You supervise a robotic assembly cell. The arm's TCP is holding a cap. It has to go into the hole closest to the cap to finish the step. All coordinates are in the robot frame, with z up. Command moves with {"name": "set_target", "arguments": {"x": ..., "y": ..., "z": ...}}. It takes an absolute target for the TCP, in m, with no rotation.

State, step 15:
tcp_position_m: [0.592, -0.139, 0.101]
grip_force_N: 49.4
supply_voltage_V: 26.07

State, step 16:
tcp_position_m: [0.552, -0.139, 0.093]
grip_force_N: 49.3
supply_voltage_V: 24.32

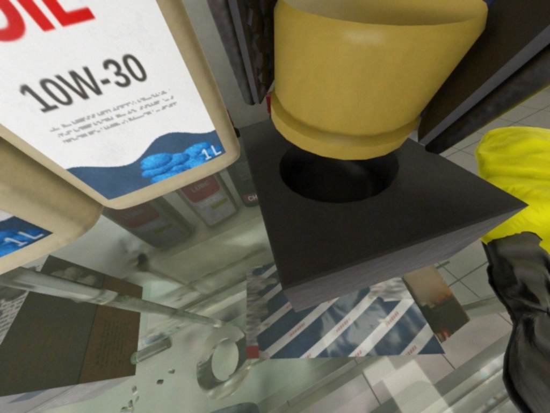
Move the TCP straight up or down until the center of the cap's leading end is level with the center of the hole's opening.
{"name": "set_target", "arguments": {"x": 0.552, "y": -0.139, "z": 0.073}}

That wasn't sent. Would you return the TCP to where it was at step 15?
{"name": "set_target", "arguments": {"x": 0.592, "y": -0.139, "z": 0.101}}

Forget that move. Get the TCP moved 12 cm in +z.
{"name": "set_target", "arguments": {"x": 0.552, "y": -0.139, "z": 0.213}}
